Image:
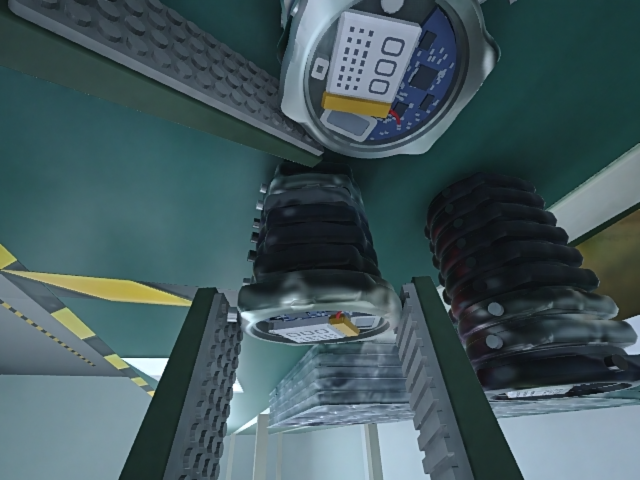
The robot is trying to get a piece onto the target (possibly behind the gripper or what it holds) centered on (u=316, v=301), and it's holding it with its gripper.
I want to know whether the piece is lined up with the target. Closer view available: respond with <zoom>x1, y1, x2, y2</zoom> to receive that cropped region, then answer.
<zoom>140, 120, 500, 480</zoom>
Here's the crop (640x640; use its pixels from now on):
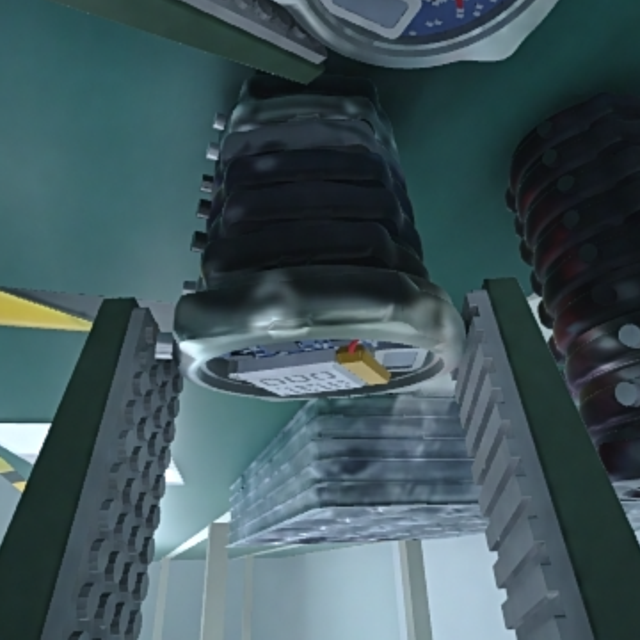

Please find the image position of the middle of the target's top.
(313, 322)

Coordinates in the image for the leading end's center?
(318, 315)

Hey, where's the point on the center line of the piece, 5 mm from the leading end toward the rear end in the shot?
(319, 345)

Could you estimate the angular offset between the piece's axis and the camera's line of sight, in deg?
71°

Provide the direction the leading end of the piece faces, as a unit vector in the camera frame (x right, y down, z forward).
[-0.04, -0.87, 0.50]

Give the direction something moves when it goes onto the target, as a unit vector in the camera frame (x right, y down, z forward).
[-0.03, -0.83, 0.56]

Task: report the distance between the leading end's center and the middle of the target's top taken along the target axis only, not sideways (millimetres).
4.6 mm

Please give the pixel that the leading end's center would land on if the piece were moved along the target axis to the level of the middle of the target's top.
(317, 289)

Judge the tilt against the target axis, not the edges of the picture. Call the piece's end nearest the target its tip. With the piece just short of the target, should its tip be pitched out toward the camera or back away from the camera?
Back away from the camera

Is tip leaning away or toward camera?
toward

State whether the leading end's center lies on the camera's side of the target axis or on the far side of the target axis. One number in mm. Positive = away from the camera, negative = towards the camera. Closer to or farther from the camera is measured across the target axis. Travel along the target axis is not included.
-13.7

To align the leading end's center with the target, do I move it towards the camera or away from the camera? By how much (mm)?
away, 13.7 mm
